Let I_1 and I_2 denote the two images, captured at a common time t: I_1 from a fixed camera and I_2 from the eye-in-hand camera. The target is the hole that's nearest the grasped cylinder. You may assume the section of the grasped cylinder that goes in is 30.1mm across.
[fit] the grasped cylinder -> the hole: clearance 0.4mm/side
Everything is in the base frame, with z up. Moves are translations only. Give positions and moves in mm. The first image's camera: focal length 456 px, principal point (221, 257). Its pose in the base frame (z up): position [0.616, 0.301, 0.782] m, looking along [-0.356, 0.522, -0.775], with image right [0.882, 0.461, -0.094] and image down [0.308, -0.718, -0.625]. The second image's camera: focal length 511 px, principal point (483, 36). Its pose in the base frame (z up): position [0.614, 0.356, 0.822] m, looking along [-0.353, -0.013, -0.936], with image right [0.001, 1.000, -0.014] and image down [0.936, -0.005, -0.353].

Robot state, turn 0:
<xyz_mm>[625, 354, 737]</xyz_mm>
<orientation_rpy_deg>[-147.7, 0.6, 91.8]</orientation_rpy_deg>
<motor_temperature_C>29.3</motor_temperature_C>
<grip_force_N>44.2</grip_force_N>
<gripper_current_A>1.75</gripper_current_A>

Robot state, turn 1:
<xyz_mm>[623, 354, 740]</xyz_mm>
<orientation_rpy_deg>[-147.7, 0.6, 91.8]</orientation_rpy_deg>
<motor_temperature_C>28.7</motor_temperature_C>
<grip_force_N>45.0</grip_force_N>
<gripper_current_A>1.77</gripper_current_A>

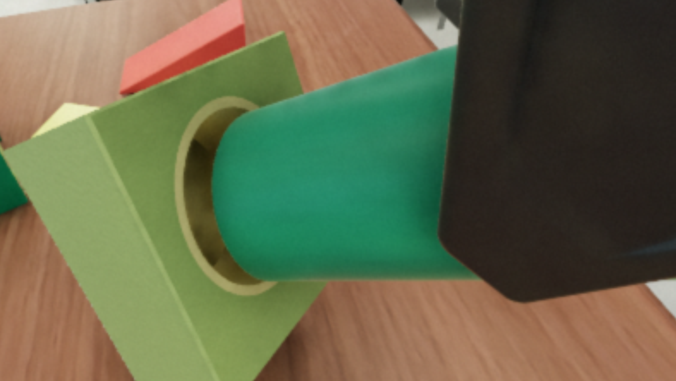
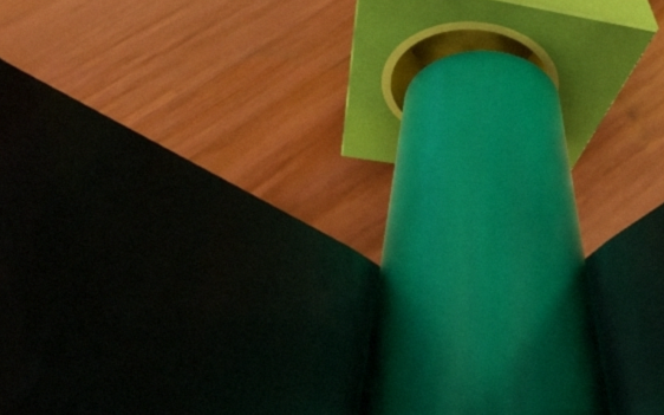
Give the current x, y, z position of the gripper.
[623, 354, 740]

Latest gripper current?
1.77 A

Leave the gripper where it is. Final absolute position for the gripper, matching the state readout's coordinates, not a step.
[623, 354, 740]
